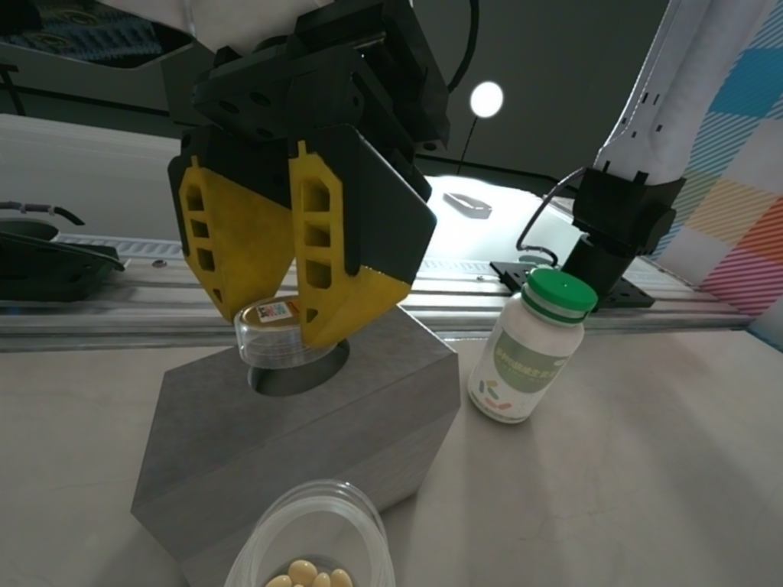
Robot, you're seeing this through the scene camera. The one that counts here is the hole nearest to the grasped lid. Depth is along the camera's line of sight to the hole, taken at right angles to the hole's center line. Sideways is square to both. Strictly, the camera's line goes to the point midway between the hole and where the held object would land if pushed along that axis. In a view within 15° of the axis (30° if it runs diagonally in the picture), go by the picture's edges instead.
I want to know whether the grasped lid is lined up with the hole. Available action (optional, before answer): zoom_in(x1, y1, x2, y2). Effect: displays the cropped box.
zoom_in(180, 200, 410, 430)
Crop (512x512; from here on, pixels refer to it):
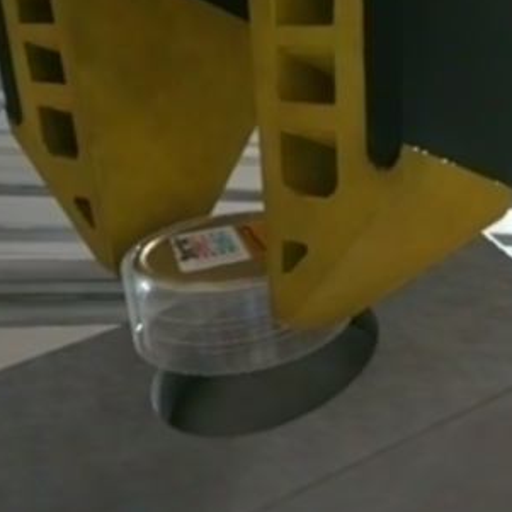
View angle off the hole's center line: 56°
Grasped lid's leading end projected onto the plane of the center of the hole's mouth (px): x=259, y=348

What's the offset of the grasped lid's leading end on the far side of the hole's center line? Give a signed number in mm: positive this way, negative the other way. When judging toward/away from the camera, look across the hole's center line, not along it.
2.1

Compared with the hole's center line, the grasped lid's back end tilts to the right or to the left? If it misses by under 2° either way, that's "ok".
Right

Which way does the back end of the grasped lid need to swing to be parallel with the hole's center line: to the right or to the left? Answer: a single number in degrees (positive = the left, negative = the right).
10
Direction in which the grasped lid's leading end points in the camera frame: [0.02, 0.94, 0.33]

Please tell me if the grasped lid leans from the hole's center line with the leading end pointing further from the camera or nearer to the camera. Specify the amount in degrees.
Nearer, 4°

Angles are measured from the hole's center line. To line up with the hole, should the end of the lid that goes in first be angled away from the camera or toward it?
away
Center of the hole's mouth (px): x=268, y=351

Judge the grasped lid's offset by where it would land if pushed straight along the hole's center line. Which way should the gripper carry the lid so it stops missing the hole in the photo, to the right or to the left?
It should carry it to the right.

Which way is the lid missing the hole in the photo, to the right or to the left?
It's missing it to the left.
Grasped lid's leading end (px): x=248, y=317
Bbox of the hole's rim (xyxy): [151, 287, 377, 436]
